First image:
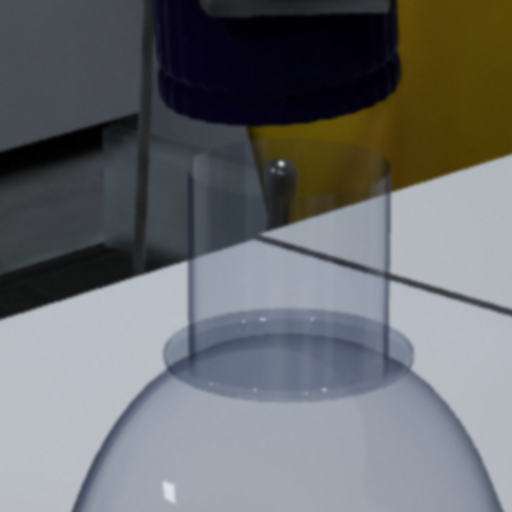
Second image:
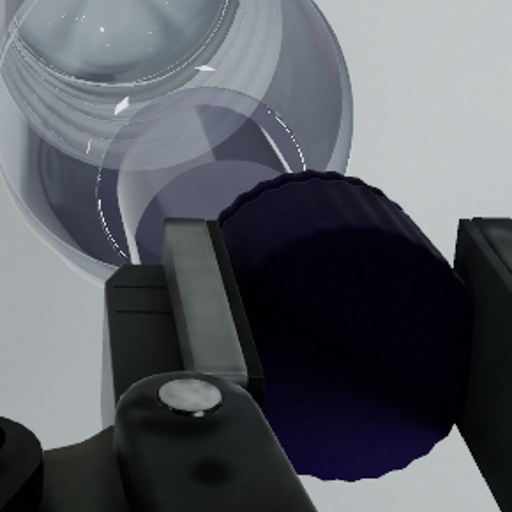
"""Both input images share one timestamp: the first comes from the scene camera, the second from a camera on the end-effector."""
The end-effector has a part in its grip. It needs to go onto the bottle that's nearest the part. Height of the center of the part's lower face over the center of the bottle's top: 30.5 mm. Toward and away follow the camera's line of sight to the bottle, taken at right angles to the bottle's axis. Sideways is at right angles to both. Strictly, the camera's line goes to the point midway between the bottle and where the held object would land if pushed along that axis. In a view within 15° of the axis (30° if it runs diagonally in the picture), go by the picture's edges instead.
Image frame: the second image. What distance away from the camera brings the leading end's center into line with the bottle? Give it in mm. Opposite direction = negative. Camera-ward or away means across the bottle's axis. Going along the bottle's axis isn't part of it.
-5.4
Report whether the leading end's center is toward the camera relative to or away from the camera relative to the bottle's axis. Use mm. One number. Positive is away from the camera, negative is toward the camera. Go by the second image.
+5.4
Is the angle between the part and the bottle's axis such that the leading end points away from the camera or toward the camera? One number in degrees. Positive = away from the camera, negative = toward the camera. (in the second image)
+4.4
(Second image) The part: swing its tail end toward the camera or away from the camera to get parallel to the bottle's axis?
Away
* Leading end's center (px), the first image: (279, 90)
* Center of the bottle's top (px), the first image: (288, 348)
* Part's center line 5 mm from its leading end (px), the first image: (277, 51)
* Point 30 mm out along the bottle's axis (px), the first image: (289, 114)
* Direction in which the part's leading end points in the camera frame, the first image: [0.08, 0.92, 0.38]
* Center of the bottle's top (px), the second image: (203, 191)
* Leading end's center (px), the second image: (309, 283)
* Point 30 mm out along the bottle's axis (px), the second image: (236, 270)
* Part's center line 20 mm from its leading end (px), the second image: (341, 341)
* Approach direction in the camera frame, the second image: [-0.08, -0.22, 0.97]
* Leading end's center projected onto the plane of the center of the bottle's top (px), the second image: (266, 201)
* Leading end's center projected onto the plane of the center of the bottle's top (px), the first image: (279, 323)
